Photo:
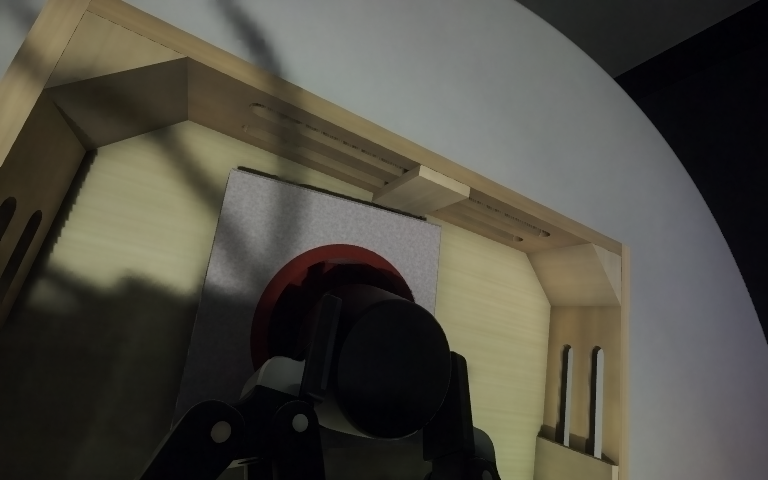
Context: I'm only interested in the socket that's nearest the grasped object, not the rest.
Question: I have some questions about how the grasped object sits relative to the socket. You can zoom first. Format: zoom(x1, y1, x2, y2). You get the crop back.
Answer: zoom(120, 90, 510, 480)
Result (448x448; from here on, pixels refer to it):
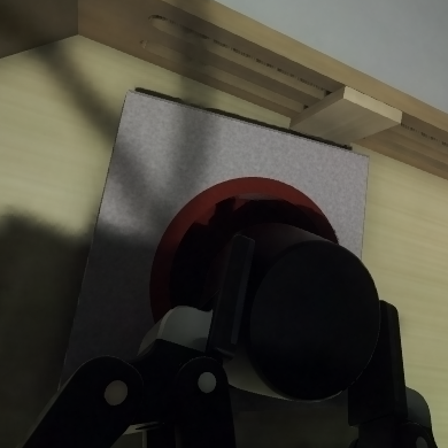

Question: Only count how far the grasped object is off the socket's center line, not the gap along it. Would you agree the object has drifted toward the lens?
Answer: No

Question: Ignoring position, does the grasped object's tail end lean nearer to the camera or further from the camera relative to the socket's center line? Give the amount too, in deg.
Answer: 1° nearer

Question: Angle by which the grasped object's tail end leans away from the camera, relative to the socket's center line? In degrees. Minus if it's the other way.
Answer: -1

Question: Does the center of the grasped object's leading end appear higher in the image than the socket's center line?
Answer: No

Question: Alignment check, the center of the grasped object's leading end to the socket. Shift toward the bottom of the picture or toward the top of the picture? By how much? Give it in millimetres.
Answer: 7.9 mm up

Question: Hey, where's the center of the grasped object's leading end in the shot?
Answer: [272, 303]

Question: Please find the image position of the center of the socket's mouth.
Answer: [257, 278]

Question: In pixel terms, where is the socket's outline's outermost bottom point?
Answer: [234, 369]

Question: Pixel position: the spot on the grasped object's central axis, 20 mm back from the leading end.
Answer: [294, 310]

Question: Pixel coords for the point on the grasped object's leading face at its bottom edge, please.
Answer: [250, 390]

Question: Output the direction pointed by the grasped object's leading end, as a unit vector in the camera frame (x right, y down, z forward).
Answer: [-0.45, 0.15, 0.88]

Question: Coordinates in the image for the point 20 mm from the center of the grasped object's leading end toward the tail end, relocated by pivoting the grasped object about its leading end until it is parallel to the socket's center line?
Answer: [295, 310]
